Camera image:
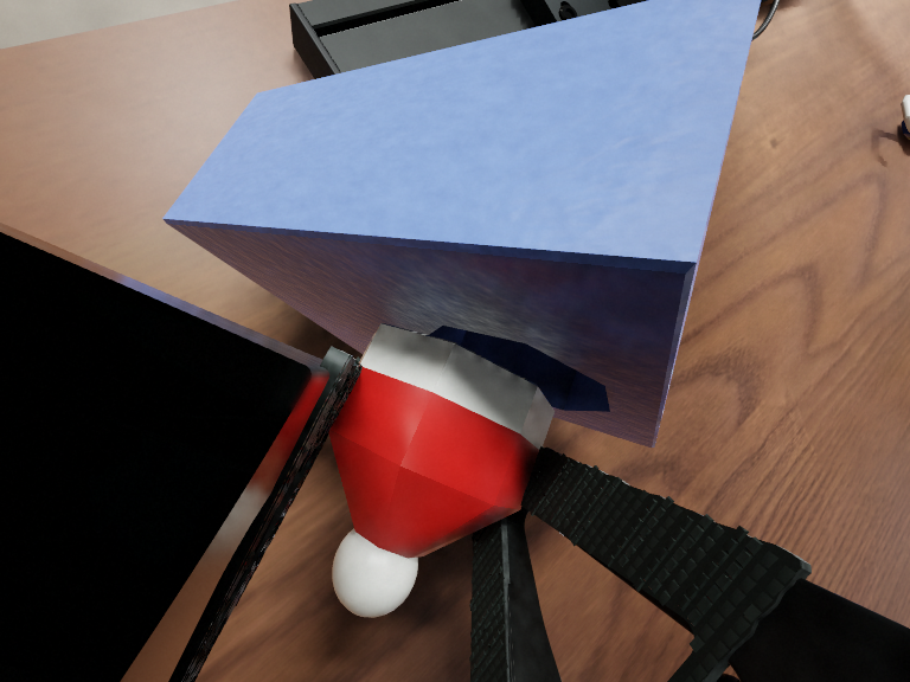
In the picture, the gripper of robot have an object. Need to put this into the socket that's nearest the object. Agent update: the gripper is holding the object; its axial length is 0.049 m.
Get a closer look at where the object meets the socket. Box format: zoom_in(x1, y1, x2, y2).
zoom_in(200, 142, 740, 682)
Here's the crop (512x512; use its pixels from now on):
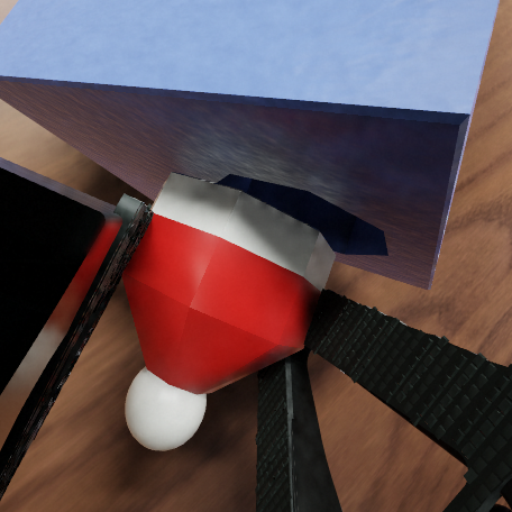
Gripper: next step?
Shift the object 11 mm to the right and 3 mm further from the camera. Then push it straight in.
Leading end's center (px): (246, 217)
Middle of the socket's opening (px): (295, 220)
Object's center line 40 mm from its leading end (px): (168, 396)
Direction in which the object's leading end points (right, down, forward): [0.39, -0.88, 0.26]
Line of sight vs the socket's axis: 75 degrees
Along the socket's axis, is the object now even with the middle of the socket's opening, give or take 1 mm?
No
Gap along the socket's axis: 4 mm
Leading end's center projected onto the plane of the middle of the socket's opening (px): (253, 200)
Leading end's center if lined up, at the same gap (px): (289, 237)
